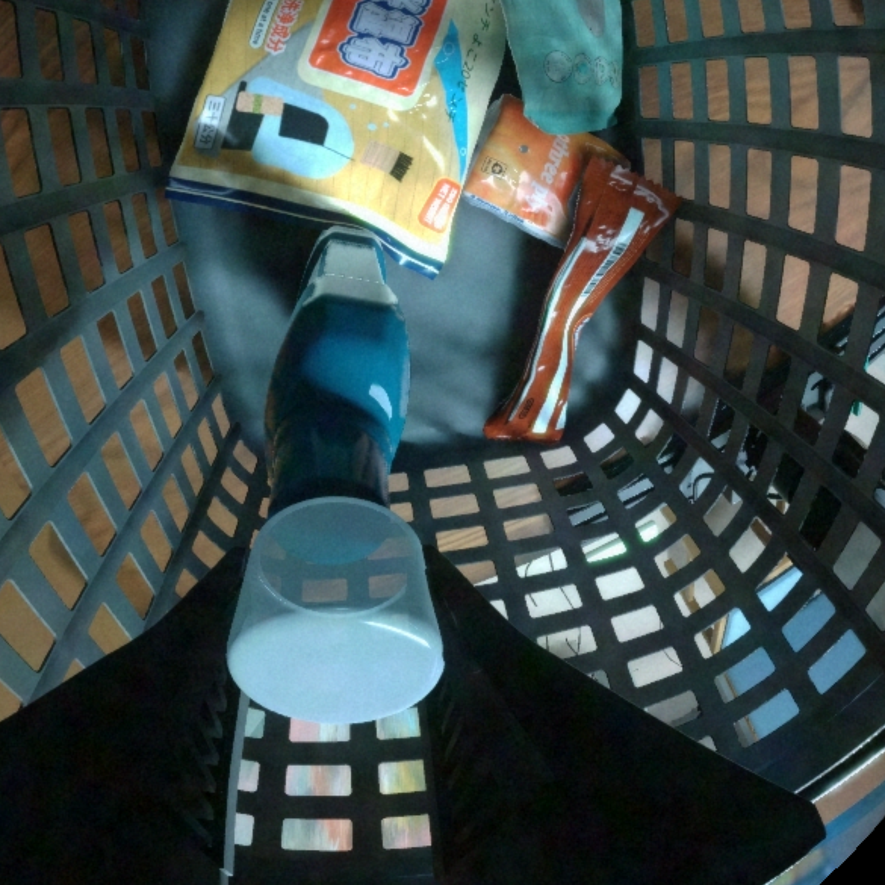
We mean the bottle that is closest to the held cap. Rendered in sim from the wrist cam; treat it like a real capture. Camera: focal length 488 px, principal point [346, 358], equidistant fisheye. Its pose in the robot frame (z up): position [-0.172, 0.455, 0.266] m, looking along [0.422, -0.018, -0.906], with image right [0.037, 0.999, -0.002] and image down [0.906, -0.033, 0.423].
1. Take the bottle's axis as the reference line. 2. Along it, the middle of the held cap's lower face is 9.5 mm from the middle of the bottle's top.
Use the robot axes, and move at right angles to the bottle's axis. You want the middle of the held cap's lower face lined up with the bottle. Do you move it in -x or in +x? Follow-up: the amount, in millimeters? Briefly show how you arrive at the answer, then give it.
Move right ≈ -1.9 mm, along [0.08, 1.00, 0.00]
Move away from the camera ≈ -0.2 mm, along [1.00, -0.08, 0.00]
x: -1.9 × 0.08 + -0.2 × 1.0 = -0.4 mm
So: -x, 0.4 mm

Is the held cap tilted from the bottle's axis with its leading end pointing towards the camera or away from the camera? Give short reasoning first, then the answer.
If it were straight, the held cap would be seen about 49° from end-on
It's seen about 43° from end-on
Its tail end leans 49 - 43 = 6° towards the camera, so its leading end points away from the camera
So: away

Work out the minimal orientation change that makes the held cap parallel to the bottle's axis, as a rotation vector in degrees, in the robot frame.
[1, 7, 0]

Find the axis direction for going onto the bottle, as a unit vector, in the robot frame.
[0.00, 0.00, -1.00]

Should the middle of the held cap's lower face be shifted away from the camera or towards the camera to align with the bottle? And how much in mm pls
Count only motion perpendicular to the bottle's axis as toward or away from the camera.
towards, 0.2 mm
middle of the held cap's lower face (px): [337, 563]
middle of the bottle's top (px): [328, 528]
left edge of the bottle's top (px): [266, 525]
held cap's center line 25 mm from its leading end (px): [335, 668]
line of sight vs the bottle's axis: 45°
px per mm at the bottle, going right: 4.9
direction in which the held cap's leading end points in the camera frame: [0.00, -0.32, 0.95]
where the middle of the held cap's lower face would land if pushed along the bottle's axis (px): [337, 529]
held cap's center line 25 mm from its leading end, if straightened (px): [334, 677]
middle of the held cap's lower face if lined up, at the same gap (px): [327, 562]
